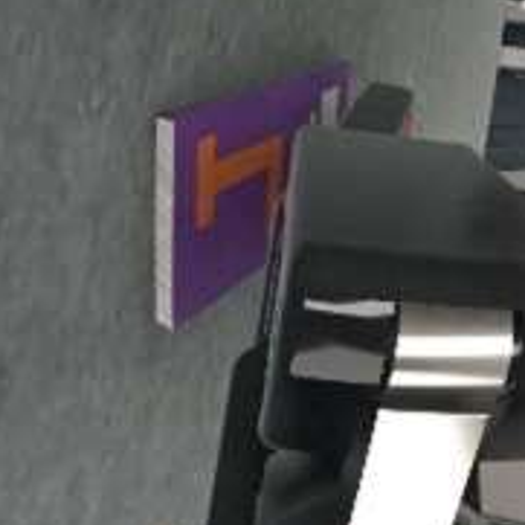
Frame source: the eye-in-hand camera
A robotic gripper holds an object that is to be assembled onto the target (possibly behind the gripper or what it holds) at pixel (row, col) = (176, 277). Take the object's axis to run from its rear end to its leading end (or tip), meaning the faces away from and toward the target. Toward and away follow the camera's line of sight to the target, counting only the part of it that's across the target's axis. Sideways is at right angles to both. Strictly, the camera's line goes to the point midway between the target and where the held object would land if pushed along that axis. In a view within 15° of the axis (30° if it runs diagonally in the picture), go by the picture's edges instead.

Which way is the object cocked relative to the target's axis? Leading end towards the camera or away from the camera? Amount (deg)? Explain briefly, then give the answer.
If it were straight, the object would be seen about 68° from end-on
It's seen about 81° from end-on
Its rear end leans 81 - 68 = 13° away from the camera, so its leading end points towards the camera
Answer: 13° towards
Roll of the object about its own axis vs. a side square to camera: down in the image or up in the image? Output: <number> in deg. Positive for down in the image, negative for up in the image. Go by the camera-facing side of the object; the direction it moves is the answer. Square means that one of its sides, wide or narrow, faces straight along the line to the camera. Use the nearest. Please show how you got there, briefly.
Across its leading end, its midline runs from (302, 287) to (332, 127)
Square to the camera, that would run from (292, 300) to (340, 124)
So it's rolled about 27° down in the image
Answer: 27
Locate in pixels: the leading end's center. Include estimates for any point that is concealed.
(316, 212)
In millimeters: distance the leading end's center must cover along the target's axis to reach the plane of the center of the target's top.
18.6 mm
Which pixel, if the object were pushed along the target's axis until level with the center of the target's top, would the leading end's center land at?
(263, 199)
